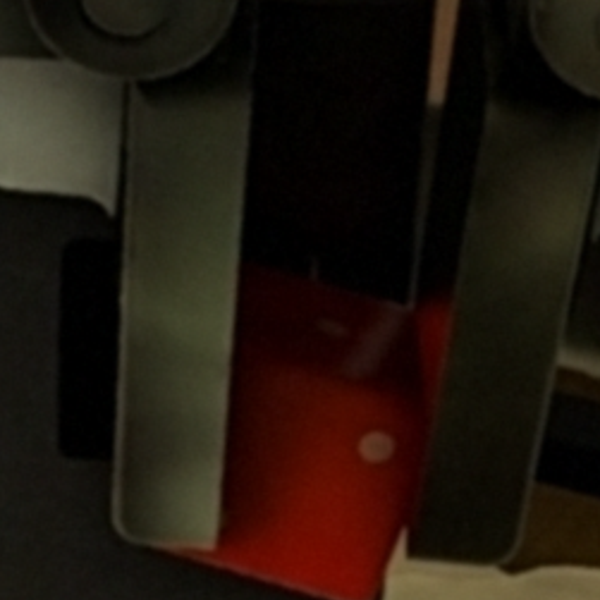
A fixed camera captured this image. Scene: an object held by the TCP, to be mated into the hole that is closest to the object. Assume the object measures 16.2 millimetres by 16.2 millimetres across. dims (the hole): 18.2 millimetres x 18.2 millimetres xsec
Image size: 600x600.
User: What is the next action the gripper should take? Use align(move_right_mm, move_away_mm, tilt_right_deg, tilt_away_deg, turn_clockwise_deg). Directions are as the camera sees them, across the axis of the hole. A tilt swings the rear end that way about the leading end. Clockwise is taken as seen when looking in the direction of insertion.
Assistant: align(-7.7, 0.2, 1, 1, -15)
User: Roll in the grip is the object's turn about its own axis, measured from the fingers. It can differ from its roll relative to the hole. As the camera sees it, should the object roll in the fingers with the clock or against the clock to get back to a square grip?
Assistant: against the clock
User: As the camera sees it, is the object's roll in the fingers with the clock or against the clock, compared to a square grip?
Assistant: with the clock
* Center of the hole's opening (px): (183, 355)
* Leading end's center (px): (293, 377)
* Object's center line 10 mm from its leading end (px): (292, 440)
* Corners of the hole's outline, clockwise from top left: (61, 237), (320, 245), (304, 471), (55, 459)
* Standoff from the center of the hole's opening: 4.2 mm
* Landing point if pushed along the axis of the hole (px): (292, 352)
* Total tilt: 1°
